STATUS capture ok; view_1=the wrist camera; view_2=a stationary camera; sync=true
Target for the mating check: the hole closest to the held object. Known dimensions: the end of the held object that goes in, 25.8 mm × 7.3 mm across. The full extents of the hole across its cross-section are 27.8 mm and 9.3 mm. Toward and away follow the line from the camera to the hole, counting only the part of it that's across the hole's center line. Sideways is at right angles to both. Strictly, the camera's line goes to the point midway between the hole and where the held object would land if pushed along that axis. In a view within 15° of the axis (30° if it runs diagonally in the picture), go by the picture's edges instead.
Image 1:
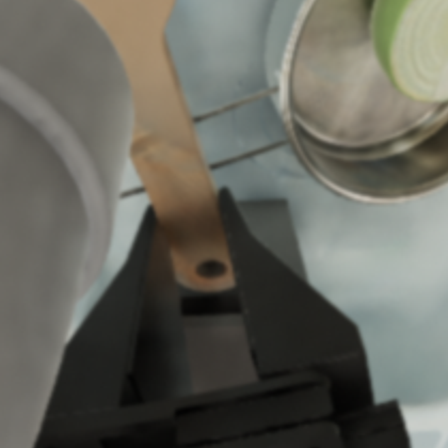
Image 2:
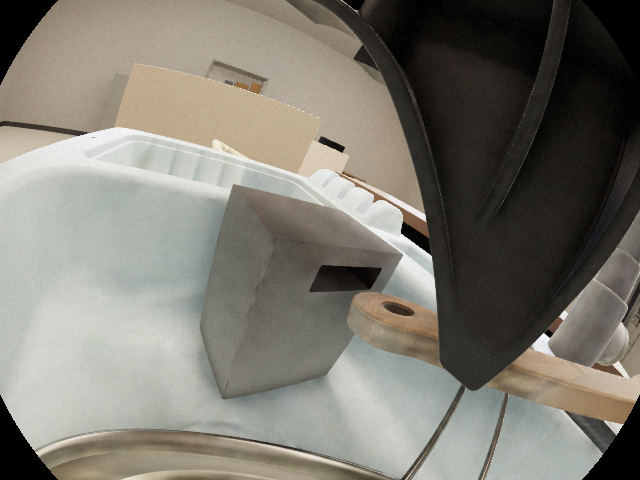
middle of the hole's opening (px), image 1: (223, 304)
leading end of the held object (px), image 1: (220, 282)
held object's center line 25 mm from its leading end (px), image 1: (202, 238)
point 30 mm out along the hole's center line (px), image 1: (224, 232)
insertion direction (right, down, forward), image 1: [0.00, 0.92, 0.40]
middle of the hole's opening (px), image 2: (349, 279)
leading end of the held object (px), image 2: (355, 303)
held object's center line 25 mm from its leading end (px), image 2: (431, 336)
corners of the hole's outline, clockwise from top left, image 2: (321, 264), (382, 267), (370, 289), (308, 292)
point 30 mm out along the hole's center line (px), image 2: (419, 347)
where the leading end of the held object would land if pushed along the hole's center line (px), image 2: (344, 291)
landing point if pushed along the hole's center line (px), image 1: (220, 295)
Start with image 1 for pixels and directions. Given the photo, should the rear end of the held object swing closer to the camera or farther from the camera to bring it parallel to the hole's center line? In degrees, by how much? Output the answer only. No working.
16° farther
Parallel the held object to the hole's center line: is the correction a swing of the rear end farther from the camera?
yes
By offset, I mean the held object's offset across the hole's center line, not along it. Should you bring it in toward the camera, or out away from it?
In toward the camera
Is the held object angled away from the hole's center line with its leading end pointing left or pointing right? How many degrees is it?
13° right
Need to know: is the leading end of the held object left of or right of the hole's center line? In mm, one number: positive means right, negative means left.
-1.1
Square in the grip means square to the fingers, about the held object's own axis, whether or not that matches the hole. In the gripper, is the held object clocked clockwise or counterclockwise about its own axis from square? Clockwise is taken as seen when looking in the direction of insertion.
clockwise
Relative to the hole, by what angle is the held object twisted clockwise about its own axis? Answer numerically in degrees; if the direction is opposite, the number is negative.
+1
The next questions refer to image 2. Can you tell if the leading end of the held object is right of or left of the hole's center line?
left
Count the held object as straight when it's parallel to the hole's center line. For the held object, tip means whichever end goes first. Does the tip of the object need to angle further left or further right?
Further right
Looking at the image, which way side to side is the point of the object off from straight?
Left
